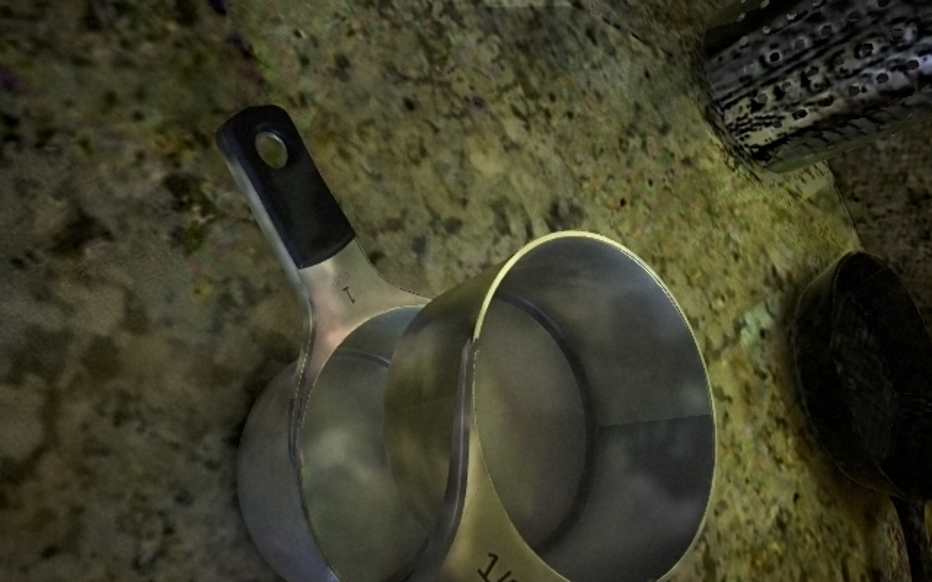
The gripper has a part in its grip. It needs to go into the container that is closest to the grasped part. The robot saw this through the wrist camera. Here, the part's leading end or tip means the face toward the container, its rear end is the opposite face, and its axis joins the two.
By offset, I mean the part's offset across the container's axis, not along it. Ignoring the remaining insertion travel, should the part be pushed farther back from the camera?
Yes.
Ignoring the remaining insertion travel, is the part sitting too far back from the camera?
No.
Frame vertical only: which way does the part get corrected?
Toward the bottom
